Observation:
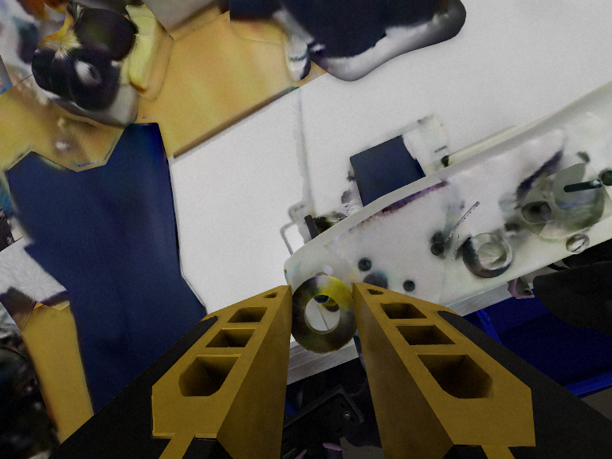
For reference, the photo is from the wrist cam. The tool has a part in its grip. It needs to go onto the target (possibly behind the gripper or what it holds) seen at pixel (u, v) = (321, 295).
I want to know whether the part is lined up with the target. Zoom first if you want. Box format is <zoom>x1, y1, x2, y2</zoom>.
<zoom>270, 250, 390, 370</zoom>
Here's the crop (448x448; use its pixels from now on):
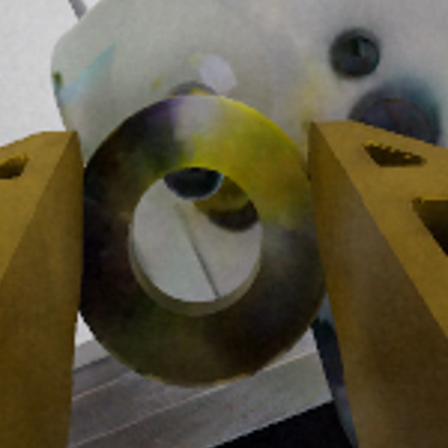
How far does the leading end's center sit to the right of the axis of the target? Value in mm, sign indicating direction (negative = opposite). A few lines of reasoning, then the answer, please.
Leading end at (193, 229), target at (192, 169)
Gap along the axis ≈ 23.5 mm
Pushed straight on, it lands at (194, 168)
Its miss has a component of 1.5 px to the right
Scale that way ≈ 5.78 px/mm
Offset = 1.5 / 5.78 = 0.3 mm
Final answer: 0.3
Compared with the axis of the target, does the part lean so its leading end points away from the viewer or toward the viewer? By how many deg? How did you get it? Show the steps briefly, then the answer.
Leading end at (193, 229)
10 mm back along its center line: (193, 249)
If it were straight, that would be at (192, 264)
The difference has a component of 15.0 px toward the viewer
At about 8.01 px/mm, that's 15.0 / 8.01 = 1.9 mm
Its tail end leans asin(1.9 / 10) = 11° that way, so its leading end points away from the viewer
Final answer: Away, 11 deg
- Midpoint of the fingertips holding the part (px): (194, 157)
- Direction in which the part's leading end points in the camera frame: [0.09, 0.19, 0.98]
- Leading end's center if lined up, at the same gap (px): (191, 230)
